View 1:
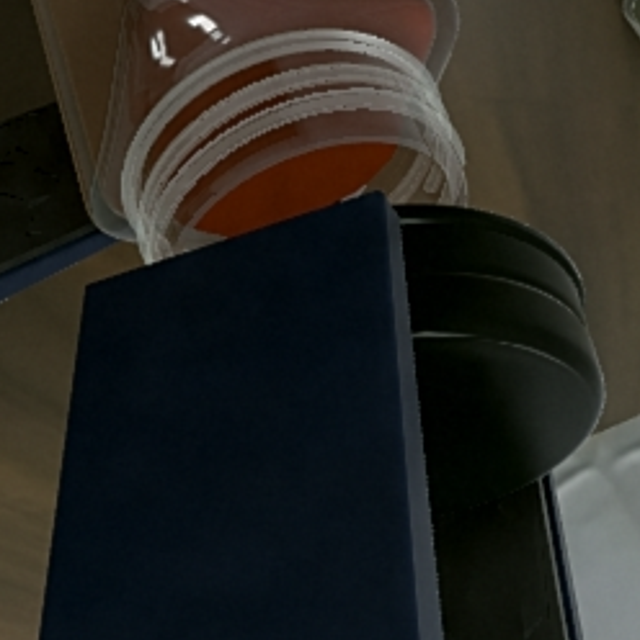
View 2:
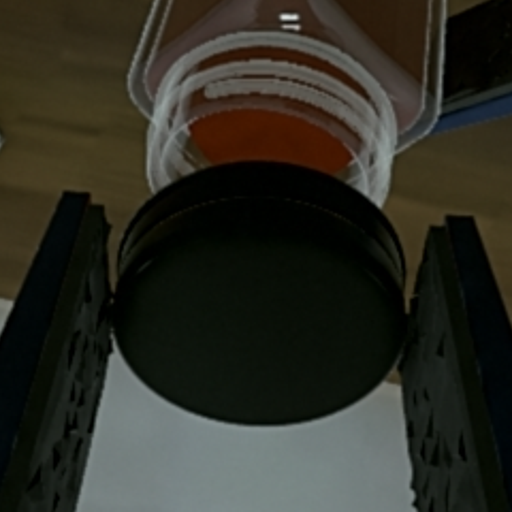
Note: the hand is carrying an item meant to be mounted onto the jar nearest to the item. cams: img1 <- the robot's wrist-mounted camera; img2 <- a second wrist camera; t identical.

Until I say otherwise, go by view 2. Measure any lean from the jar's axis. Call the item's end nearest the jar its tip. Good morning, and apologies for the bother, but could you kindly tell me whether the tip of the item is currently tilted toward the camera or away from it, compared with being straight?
Away
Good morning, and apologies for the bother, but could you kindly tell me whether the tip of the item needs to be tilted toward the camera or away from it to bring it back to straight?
Toward
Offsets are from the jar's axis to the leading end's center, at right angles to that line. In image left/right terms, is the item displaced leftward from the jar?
No
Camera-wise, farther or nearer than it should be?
Farther
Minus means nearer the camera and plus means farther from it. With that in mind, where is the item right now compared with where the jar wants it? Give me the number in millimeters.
+2 mm
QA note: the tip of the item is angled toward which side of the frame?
Left
